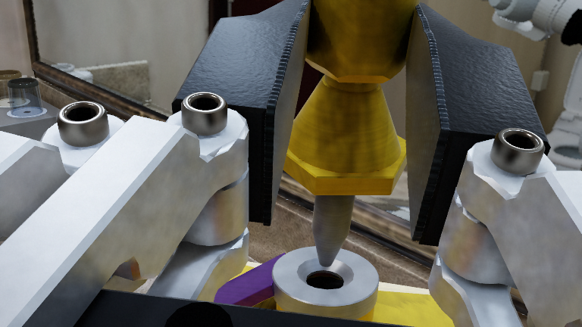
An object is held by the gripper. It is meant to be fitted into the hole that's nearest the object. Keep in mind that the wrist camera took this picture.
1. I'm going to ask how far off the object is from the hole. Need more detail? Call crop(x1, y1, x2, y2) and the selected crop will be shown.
crop(250, 147, 430, 327)
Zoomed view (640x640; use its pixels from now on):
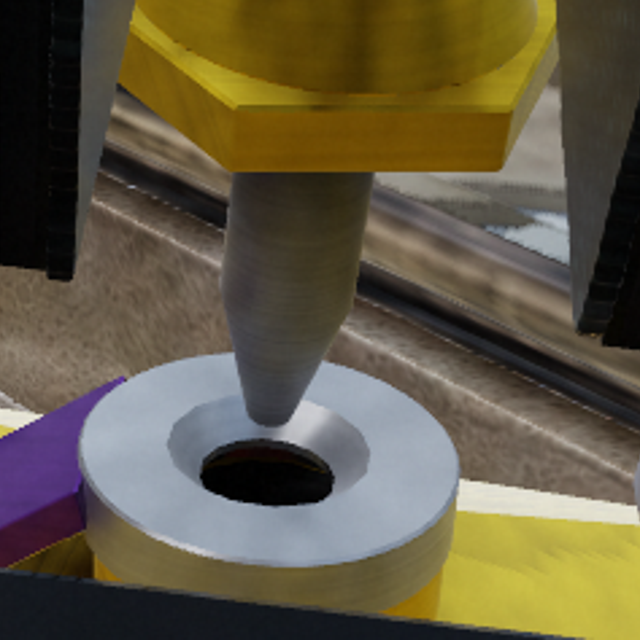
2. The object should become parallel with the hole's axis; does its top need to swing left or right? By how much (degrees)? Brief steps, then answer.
Lower end at (269, 411)
30 mm back along its center line: (315, 85)
If it were straight, that would be at (294, 51)
The difference has a component of 23.6 px right
At about 14.26 px/mm, that's 23.6 / 14.26 = 1.7 mm
Its top leans asin(1.7 / 30) = 3° that way, so its lower end points left
Answer: left, 3°
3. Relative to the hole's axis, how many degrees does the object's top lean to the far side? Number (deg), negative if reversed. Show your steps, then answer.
Lower end at (269, 411)
30 mm back along its center line: (315, 85)
If it were straight, that would be at (294, 51)
The difference has a component of 26.2 px to the near side
At about 5.28 px/mm, that's 26.2 / 5.28 = 5.0 mm
Its top leans asin(5.0 / 30) = 10° that way, so its lower end points to the far side
Answer: -10
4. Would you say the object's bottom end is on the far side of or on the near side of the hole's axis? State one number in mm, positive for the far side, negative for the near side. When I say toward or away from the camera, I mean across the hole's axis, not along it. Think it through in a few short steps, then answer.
Lower end at (269, 411), hole at (268, 448)
Gap along the axis ≈ 4.4 mm
Pushed straight in, it lands at (265, 459)
Its miss has a component of 11.6 px to the near side
Scale that way ≈ 7.05 px/mm
Offset = 11.6 / 7.05 = 1.6 mm
Answer: -1.6
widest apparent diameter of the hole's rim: 186 px
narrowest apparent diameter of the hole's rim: 101 px
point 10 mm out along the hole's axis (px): (276, 337)
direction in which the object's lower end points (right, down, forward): [-0.07, 0.85, 0.52]
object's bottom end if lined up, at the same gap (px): (271, 400)
